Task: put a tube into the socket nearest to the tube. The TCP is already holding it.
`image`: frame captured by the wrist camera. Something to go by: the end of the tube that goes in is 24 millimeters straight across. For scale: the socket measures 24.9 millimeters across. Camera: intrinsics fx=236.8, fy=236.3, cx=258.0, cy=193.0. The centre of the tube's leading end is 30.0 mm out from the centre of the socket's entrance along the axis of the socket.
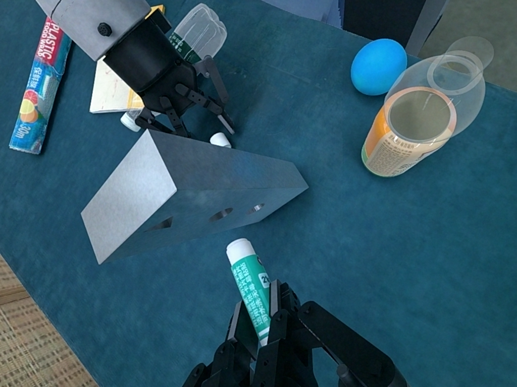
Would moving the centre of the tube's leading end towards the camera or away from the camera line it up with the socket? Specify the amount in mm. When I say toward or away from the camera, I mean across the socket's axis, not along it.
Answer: Can't tell exactly from this view: somewhere between 7.0 mm towards and 9.0 mm away. I'd look again from closer, or from another side.
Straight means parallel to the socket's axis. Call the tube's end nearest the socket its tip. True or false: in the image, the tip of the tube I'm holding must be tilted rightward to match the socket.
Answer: False
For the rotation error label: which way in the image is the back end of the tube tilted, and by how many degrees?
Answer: Left, 4°
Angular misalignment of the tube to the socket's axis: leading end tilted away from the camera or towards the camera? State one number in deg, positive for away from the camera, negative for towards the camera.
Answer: 16
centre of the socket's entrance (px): (220, 215)
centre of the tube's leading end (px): (237, 244)
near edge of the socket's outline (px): (218, 211)
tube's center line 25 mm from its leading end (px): (248, 271)
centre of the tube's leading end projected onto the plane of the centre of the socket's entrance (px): (221, 214)
